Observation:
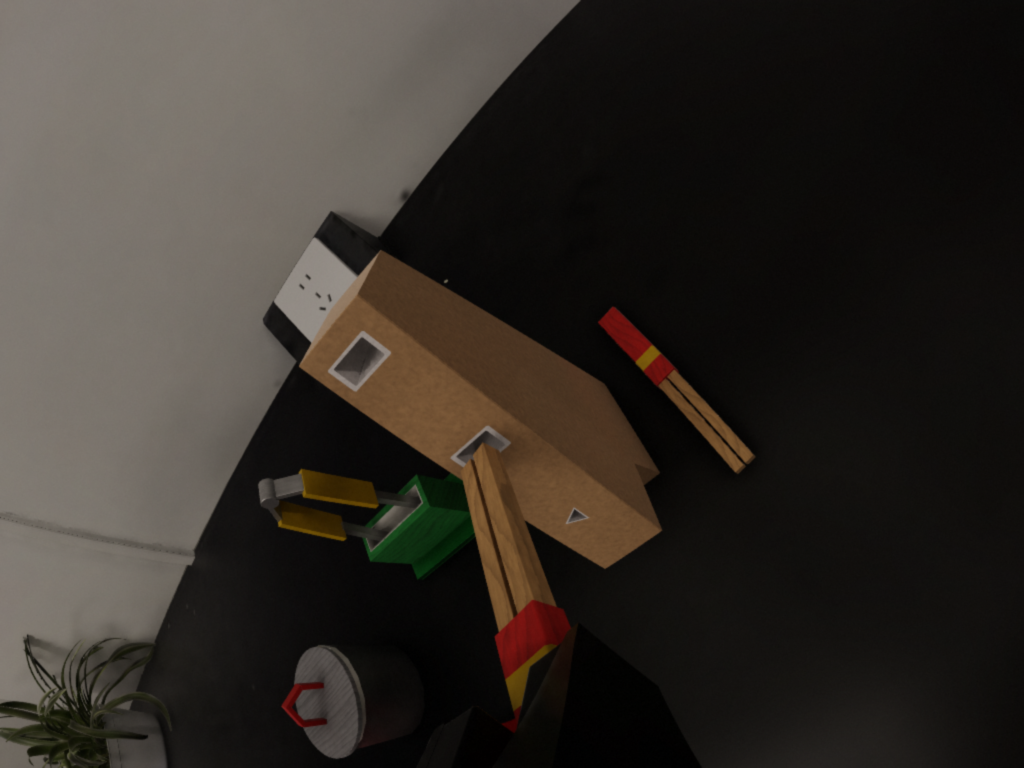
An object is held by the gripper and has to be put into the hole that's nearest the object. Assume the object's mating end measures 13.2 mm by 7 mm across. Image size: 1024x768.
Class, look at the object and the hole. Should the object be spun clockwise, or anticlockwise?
clockwise
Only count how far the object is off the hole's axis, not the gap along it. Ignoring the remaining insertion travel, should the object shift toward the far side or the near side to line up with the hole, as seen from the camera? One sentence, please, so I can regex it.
It should shift toward the far side.
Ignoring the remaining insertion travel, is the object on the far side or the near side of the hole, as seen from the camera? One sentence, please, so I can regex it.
It is on the near side.
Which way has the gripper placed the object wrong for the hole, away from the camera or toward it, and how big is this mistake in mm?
Toward the camera, 2.2 mm.
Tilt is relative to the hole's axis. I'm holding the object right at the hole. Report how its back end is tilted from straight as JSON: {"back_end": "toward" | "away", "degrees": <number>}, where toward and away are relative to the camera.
{"back_end": "toward", "degrees": 7}
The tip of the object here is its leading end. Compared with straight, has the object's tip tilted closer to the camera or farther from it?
Farther from the camera.
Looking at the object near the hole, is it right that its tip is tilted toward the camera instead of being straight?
No
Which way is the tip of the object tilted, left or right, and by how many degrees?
Left, 7 degrees
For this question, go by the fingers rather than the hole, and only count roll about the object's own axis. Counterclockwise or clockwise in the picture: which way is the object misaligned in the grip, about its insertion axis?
counterclockwise
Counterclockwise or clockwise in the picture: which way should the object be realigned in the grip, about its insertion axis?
clockwise
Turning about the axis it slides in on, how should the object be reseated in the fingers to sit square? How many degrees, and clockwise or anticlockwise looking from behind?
7 degrees clockwise
